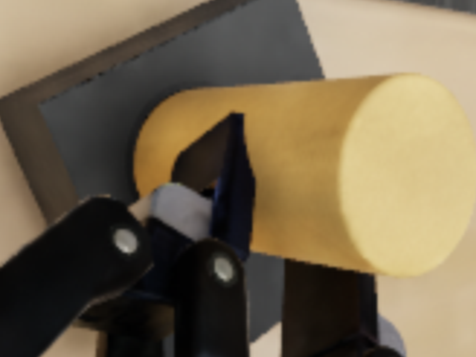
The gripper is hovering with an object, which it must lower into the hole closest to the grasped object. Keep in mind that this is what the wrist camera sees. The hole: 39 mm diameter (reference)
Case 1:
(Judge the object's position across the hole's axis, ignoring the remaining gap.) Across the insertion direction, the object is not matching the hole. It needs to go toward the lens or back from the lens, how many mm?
Back from the lens, 4.3 mm.
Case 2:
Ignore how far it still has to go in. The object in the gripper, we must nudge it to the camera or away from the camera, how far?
Away from the camera, 4.3 mm.
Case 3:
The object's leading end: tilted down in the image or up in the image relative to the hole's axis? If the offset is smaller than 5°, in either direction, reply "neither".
neither
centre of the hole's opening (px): (198, 160)
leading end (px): (197, 162)
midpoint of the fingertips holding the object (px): (276, 178)
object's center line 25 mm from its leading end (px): (256, 167)
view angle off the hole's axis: 33°
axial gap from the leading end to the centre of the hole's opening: 0.66 cm
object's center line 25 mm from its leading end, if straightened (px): (256, 169)
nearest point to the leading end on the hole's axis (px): (211, 162)
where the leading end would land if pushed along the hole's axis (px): (184, 160)
